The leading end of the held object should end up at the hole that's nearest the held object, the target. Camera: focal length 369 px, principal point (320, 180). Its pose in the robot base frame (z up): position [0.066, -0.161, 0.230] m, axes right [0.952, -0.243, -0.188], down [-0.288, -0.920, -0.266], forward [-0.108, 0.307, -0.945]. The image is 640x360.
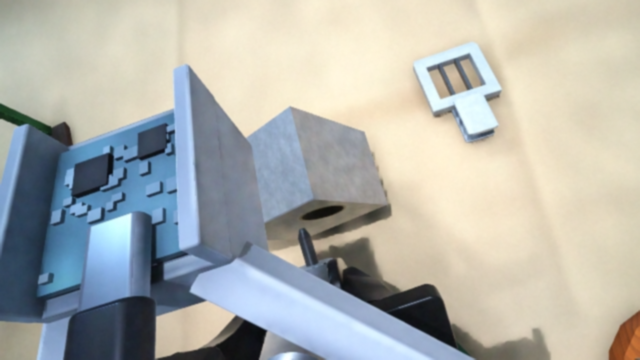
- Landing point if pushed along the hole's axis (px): (298, 216)
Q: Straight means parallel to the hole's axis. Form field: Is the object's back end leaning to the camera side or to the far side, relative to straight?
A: The back end leans 12° to the far side.
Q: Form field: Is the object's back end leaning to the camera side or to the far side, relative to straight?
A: The back end leans 12° to the far side.
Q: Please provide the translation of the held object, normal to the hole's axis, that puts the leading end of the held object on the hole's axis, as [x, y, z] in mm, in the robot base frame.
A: [10.7, 0.0, -6.5]
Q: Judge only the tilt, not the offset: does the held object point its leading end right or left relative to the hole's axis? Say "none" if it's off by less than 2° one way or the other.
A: Left
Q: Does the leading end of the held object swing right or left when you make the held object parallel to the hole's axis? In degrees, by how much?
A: Right, 3°
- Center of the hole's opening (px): (322, 213)
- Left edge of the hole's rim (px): (301, 218)
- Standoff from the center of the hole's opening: 5.8 mm
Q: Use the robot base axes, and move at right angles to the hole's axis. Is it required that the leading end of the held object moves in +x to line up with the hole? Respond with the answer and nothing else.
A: Yes
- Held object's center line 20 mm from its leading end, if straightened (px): (311, 271)
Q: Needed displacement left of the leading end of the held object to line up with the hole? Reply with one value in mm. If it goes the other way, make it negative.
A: -11.6
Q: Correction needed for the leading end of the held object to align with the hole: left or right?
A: Right
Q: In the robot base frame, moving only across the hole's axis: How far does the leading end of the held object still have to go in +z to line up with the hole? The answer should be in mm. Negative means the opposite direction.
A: -6.5
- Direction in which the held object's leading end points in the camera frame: [-0.30, -0.95, 0.10]
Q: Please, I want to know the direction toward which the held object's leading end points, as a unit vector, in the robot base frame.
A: [-0.02, 0.98, 0.22]
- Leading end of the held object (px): (301, 228)
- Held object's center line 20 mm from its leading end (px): (314, 270)
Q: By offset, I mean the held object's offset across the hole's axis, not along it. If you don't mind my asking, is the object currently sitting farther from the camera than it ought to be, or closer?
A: closer
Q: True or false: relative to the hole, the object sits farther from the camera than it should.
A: False
